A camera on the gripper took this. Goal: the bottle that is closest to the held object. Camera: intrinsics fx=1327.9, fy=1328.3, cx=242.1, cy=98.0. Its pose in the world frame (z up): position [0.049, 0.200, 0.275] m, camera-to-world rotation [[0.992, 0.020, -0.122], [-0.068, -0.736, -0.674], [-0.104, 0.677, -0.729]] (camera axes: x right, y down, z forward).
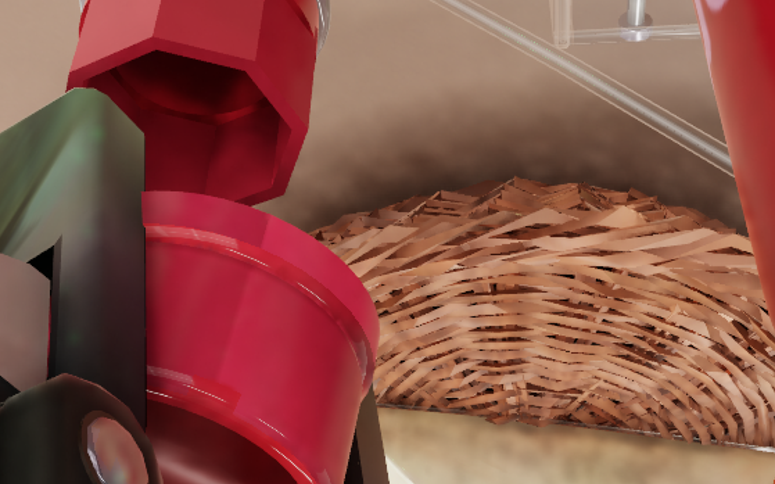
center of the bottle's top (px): (179, 136)
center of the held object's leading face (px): (212, 304)
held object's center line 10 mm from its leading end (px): (180, 402)
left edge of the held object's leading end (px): (51, 257)
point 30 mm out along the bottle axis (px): (126, 407)
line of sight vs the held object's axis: 56°
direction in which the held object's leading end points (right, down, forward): [0.25, -0.70, 0.68]
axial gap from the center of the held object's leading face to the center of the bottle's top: 16.4 mm
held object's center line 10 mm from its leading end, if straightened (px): (198, 402)
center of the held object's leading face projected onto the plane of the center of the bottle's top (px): (233, 168)
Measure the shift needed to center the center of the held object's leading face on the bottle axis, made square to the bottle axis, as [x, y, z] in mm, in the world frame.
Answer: [-4.8, 4.2, 0.0]
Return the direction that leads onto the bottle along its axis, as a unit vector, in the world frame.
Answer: [0.00, 0.00, -1.00]
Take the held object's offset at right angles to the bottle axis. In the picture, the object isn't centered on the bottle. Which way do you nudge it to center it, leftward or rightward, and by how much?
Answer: Leftward, 5.5 mm
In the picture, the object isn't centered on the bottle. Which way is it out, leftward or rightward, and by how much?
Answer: Rightward, 5.5 mm
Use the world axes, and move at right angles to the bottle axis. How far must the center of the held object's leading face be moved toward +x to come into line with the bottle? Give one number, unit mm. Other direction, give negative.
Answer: -4.8
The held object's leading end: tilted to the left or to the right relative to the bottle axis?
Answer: right
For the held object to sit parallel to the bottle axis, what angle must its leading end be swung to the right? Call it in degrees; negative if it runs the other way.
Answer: -8
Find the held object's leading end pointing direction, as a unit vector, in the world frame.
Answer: [0.15, 0.04, -0.99]
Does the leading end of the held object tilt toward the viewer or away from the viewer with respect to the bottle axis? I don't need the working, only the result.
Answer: toward
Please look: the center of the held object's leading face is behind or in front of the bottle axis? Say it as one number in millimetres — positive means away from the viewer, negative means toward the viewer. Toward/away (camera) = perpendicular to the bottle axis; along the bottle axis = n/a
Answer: 3.1
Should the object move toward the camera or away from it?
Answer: toward
